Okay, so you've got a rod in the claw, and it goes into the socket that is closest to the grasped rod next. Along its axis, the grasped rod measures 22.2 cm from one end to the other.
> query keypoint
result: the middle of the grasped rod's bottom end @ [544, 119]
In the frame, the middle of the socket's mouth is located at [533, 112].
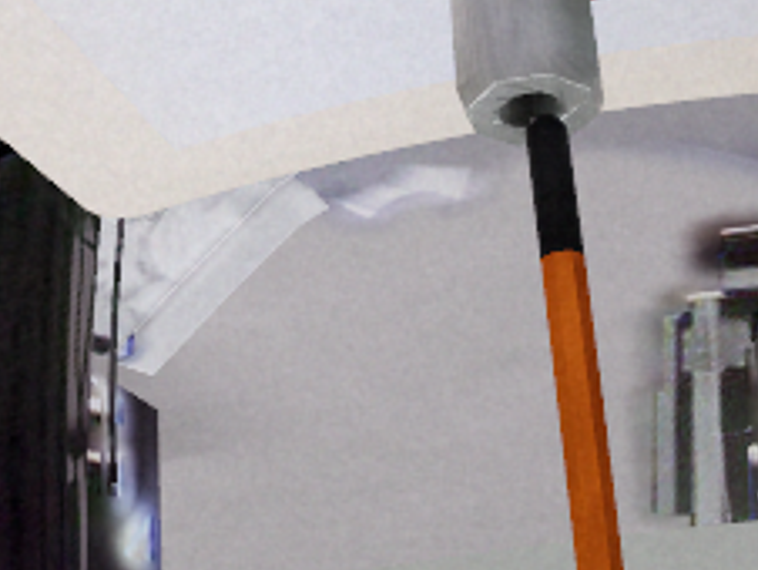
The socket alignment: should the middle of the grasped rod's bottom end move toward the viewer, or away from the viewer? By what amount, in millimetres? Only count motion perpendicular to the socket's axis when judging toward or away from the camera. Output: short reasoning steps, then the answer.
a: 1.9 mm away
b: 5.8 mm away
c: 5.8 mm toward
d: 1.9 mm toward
Leading end at [544, 119], socket at [533, 112]
Gap along the axis ≈ 3.0 mm
Pushed straight in, it lands at [543, 105]
Its miss has a component of 6.1 px toward the viewer
Scale that way ≈ 3.21 px/mm
Offset = 6.1 / 3.21 = 1.9 mm
=> a
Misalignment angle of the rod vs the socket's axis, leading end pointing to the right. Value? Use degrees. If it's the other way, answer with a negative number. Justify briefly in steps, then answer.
Leading end at [544, 119]
50 mm back along its center line: [578, 387]
If it were straight, that would be at [572, 384]
The difference has a component of 6.0 px to the right
At about 6.53 px/mm, that's 6.0 / 6.53 = 0.9 mm
Its back end leans asin(0.9 / 50) = 1° that way, so its leading end points to the left
=> -1
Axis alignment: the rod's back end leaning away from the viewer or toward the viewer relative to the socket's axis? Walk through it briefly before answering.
If it were straight, the rod would be seen about 56° from end-on
It's seen about 58° from end-on
Its back end leans 58 - 56 = 2° away from the viewer, so its leading end points toward the viewer
=> Away
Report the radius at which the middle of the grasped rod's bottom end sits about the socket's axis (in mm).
2.6 mm
